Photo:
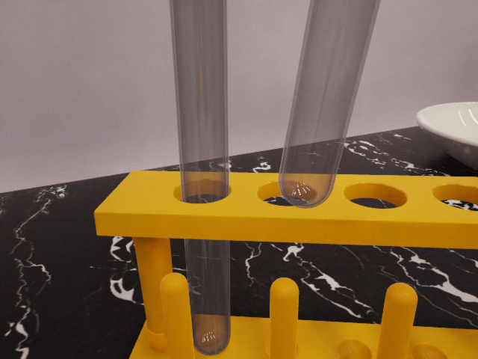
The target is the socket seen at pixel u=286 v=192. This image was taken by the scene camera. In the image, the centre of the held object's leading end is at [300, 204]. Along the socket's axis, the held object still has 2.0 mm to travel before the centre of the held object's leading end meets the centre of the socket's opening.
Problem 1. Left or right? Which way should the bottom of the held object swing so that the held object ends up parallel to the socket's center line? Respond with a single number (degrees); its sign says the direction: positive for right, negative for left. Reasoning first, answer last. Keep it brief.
Bottom at [300, 204]
50 mm back along its center line: [333, 51]
If it were straight, that would be at [307, 48]
The difference has a component of 25.5 px right
At about 3.6 px/mm, that's 25.5 / 3.6 = 7.1 mm
Its back end leans asin(7.1 / 50) = 8° that way, so its bottom points left
=> +8
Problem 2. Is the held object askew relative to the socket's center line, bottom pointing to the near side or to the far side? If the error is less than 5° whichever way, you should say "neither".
neither
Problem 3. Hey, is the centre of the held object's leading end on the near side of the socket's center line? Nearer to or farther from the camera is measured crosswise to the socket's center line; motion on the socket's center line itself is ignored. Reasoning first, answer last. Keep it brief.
Bottom at [300, 204], socket at [286, 192]
Gap along the axis ≈ 2.0 mm
Pushed straight in, it lands at [300, 209]
Its miss has a component of 16.6 px to the near side
Scale that way ≈ 1.24 px/mm
Offset = 16.6 / 1.24 = 13.4 mm
=> yes
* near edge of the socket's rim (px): [285, 205]
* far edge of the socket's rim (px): [287, 180]
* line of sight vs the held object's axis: 61°
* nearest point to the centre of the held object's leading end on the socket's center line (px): [286, 187]
